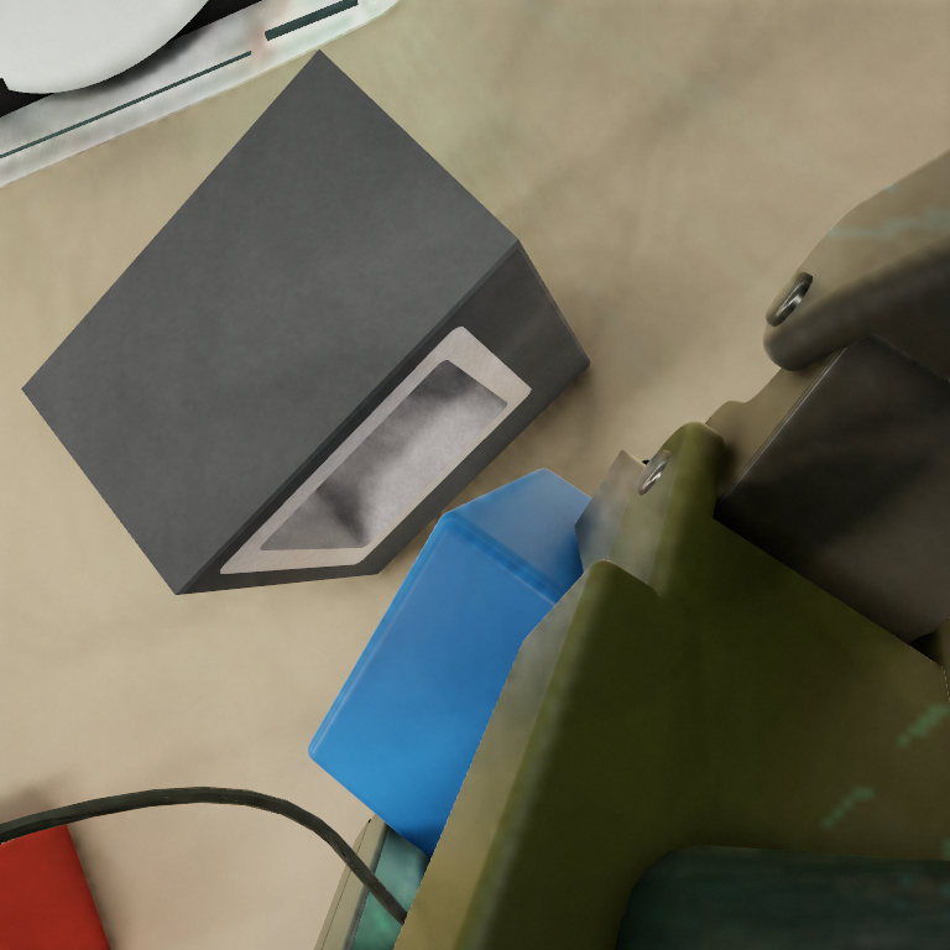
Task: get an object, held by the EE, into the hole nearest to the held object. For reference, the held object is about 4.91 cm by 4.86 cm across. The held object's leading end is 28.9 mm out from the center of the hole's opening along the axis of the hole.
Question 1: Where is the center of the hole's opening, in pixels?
[398, 468]
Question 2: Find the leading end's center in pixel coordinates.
[433, 593]
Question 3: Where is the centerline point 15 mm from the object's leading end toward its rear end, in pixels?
[501, 645]
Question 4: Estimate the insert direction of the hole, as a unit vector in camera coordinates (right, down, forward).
[-0.66, -0.71, 0.25]
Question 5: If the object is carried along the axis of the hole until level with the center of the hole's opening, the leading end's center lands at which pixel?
[334, 477]
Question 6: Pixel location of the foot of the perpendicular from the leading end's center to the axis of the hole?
[487, 569]
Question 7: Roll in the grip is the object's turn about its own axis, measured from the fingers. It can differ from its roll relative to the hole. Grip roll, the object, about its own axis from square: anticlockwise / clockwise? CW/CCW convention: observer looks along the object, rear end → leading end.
anticlockwise
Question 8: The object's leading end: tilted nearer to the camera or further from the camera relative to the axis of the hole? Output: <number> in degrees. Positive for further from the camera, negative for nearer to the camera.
1
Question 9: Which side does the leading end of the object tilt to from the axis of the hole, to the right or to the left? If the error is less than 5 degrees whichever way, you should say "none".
left
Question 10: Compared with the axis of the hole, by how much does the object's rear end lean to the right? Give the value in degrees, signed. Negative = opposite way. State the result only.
12
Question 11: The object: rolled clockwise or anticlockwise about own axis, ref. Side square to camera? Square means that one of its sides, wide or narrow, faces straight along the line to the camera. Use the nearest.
anticlockwise
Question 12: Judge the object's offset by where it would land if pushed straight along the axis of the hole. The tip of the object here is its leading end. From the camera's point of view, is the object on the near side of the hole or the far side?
The near side.
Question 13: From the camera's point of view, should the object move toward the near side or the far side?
Toward the far side.
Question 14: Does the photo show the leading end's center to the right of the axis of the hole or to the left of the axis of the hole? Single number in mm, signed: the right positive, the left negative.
-11
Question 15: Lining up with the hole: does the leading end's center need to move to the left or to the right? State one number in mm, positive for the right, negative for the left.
11
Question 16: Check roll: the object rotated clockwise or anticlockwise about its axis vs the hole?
anticlockwise
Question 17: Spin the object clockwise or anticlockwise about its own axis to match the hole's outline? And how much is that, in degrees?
clockwise, 14 degrees
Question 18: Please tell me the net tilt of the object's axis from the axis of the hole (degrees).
12 degrees
